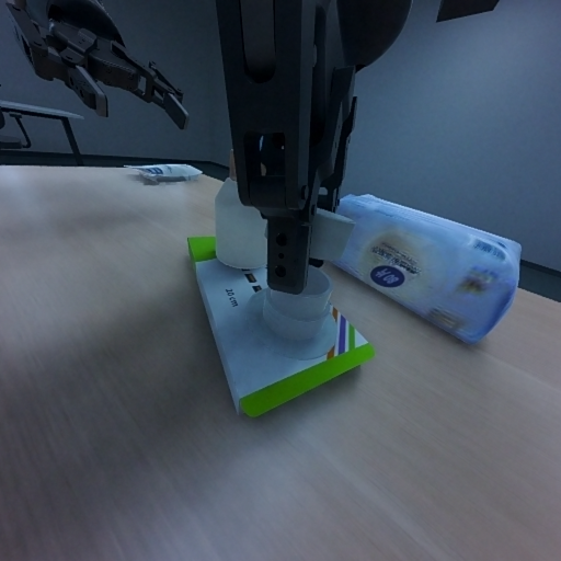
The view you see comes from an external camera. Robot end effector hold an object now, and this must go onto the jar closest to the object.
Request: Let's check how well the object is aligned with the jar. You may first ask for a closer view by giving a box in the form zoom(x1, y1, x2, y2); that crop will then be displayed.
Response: zoom(220, 180, 370, 330)
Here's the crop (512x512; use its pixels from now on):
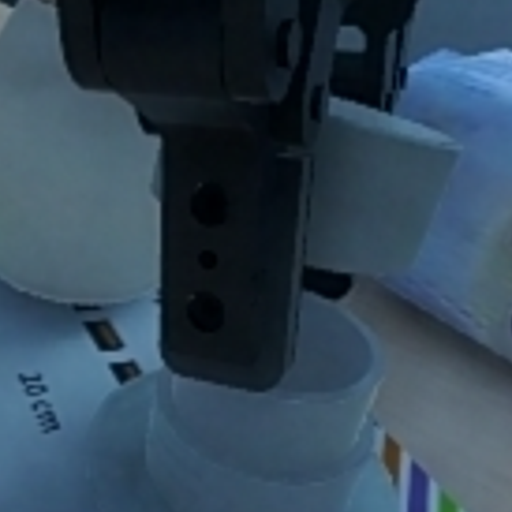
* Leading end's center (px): (282, 220)
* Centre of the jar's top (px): (285, 334)
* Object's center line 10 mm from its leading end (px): (298, 170)
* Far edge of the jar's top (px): (296, 286)
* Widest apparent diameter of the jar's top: 207 px
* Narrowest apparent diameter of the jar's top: 111 px
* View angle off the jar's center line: 58 degrees
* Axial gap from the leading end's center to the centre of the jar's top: 25 mm
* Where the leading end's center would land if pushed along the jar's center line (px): (256, 323)
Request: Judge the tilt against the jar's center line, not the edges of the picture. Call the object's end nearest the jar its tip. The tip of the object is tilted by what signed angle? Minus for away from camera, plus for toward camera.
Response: +10°
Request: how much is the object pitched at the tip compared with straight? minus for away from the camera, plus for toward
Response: +10°
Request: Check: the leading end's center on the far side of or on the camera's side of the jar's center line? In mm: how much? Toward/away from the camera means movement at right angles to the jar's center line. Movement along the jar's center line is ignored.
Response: Far side, 1 mm
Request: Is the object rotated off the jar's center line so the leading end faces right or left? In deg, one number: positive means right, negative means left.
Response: -3
